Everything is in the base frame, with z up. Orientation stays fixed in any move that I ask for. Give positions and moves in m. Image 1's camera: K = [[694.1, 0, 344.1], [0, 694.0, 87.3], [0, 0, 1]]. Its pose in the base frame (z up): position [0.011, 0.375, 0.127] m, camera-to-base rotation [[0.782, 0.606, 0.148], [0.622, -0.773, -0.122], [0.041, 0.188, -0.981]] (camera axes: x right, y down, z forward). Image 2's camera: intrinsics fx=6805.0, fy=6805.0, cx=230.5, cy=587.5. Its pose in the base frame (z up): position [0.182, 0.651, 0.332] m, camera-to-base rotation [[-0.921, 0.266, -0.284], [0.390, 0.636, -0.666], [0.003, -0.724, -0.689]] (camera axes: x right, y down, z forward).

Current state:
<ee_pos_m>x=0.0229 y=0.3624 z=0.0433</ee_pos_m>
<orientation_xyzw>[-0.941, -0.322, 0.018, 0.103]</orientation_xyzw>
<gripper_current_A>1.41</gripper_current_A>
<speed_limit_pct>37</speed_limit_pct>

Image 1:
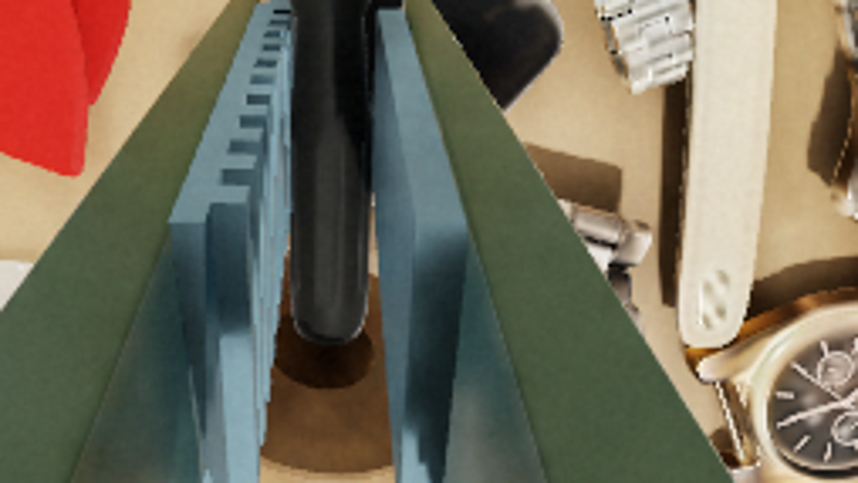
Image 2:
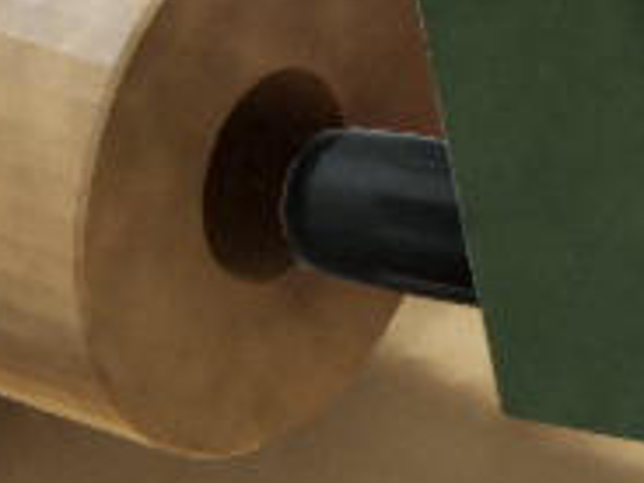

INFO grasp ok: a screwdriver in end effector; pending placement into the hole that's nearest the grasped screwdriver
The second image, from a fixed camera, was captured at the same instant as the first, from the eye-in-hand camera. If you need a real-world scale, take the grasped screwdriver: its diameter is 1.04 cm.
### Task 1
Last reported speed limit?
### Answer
37%
